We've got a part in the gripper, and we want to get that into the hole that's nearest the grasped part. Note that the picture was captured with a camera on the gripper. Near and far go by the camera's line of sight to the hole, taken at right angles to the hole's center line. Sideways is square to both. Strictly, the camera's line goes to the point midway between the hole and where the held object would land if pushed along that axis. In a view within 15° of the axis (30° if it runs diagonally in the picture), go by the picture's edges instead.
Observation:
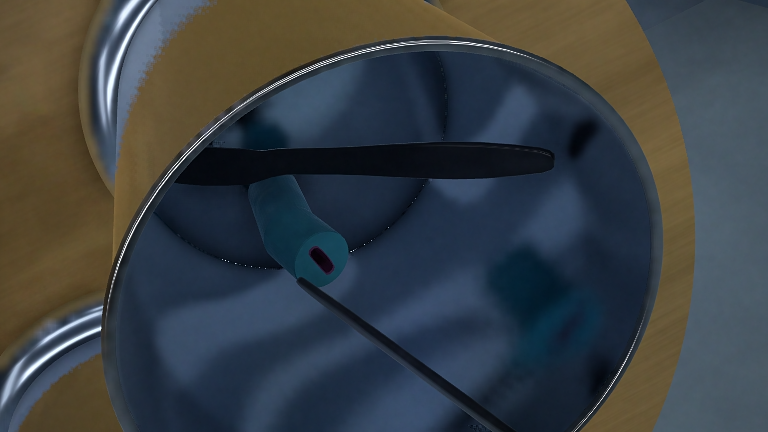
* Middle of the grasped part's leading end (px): (301, 282)
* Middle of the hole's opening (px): (322, 260)
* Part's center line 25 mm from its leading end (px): (346, 315)
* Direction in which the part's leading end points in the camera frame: [-0.59, -0.31, 0.74]
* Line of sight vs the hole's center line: 40°
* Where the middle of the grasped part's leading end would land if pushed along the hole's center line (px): (286, 268)

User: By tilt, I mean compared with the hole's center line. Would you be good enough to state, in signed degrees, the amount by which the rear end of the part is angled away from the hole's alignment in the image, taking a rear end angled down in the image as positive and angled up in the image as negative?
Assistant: -4°

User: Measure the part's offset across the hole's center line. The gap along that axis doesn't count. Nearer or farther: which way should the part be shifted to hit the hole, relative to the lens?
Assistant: Farther
